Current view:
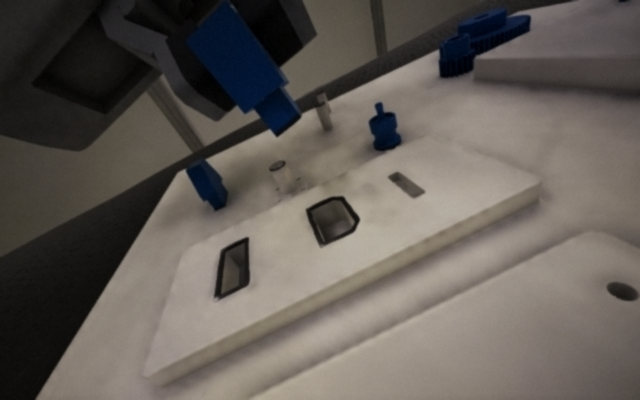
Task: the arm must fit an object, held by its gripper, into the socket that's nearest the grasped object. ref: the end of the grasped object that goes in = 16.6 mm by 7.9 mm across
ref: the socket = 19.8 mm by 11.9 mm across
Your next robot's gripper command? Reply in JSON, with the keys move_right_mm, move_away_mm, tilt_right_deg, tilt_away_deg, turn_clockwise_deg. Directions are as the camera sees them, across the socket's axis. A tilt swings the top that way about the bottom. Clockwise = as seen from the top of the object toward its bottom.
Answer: {"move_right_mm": -0.4, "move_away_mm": -4.5, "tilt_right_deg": 14, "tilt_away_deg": -10, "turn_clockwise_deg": -8}

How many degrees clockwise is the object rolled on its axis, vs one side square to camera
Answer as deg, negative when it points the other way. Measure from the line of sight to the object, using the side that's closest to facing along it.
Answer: 7

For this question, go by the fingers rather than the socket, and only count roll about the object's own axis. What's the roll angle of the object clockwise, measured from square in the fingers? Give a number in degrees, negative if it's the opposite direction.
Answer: 0
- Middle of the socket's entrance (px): [331, 216]
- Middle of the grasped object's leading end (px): [290, 123]
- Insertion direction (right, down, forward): [0.35, 0.76, 0.54]
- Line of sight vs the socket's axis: 52 deg
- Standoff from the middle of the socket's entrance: 32.8 mm
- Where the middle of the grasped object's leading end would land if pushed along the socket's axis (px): [329, 209]
